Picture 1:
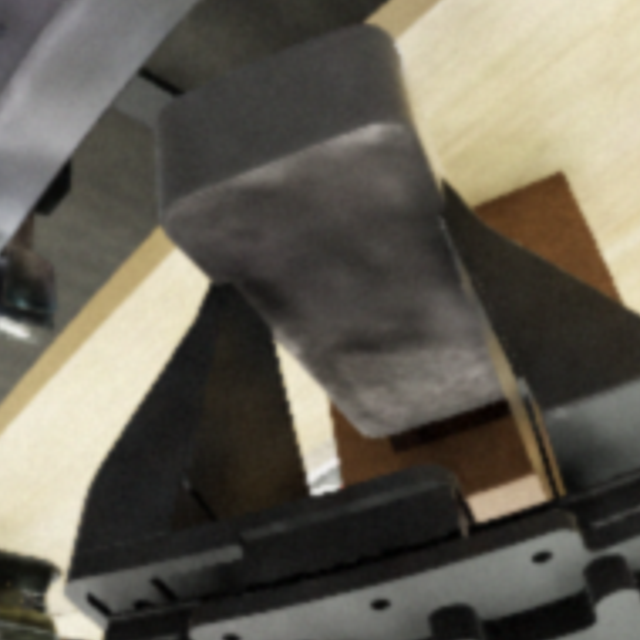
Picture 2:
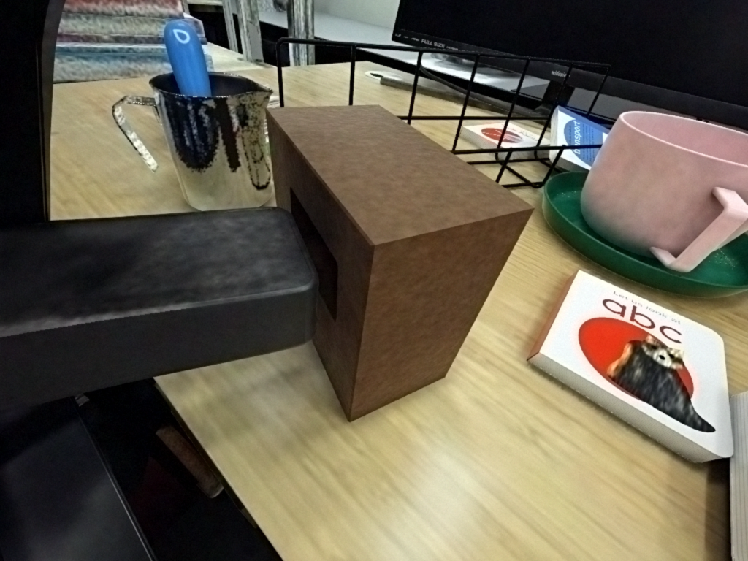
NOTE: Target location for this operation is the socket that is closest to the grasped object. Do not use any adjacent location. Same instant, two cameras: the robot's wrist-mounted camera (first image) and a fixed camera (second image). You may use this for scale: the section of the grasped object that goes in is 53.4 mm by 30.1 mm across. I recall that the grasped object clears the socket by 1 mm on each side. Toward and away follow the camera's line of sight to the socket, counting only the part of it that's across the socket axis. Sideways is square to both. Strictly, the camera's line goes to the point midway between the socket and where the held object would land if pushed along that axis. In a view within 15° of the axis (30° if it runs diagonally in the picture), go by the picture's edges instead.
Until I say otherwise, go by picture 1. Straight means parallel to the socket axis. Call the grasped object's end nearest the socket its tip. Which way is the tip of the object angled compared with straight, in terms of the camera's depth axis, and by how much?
Away from the camera, 5°
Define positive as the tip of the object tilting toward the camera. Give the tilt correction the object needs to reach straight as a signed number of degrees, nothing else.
5
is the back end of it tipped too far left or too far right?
right
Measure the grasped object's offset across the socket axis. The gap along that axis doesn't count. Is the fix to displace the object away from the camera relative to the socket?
No
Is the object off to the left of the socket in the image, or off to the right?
It's off to the left.
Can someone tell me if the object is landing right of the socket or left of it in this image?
It's landing left of it.
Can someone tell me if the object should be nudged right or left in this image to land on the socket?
It should be nudged right.
